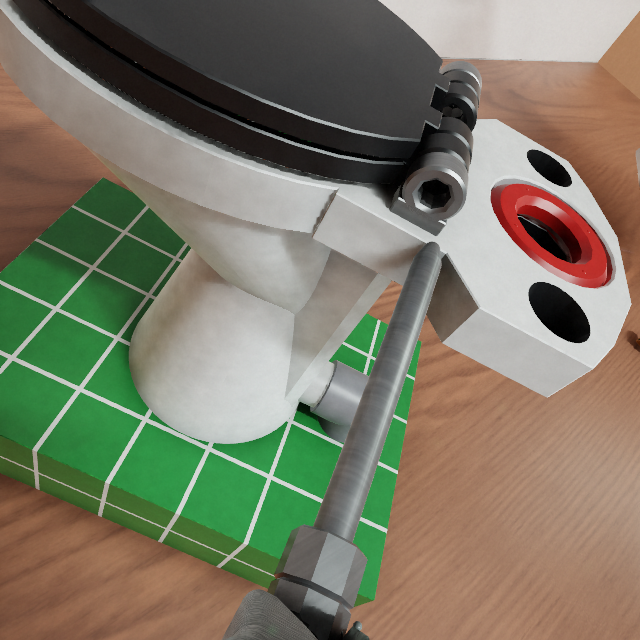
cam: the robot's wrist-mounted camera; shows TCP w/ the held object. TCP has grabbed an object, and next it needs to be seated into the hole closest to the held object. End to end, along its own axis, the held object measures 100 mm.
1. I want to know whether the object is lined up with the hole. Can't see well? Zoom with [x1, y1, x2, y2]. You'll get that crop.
[240, 40, 560, 360]
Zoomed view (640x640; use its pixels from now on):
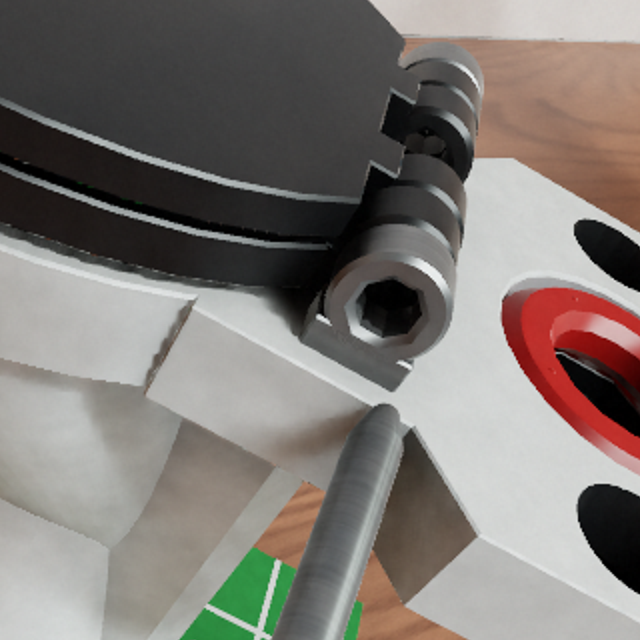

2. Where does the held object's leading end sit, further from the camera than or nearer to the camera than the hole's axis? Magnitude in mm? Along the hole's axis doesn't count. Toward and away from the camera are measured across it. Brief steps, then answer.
Leading end at (387, 409), hole at (419, 160)
Gap along the axis ≈ 38.3 mm
Pushed straight in, it lands at (421, 234)
Its miss has a component of 73.3 px further from the camera
Scale that way ≈ 7.46 px/mm
Offset = 73.3 / 7.46 = 9.8 mm
Answer: 9.8 mm further

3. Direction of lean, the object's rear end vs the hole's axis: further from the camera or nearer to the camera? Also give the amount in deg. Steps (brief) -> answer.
If it were straight, the object would be seen about 37° from end-on
It's seen about 42° from end-on
Its rear end leans 42 - 37 = 5° further from the camera, so its leading end points nearer to the camera
Answer: 5° further

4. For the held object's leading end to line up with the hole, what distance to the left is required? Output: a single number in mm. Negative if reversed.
2.2

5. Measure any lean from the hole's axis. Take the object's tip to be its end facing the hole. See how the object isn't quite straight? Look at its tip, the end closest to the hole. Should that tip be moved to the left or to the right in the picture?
Left

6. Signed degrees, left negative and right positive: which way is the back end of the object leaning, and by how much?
-5°
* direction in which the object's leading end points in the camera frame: [0.35, -0.73, 0.58]
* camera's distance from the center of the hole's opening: 14.1 cm
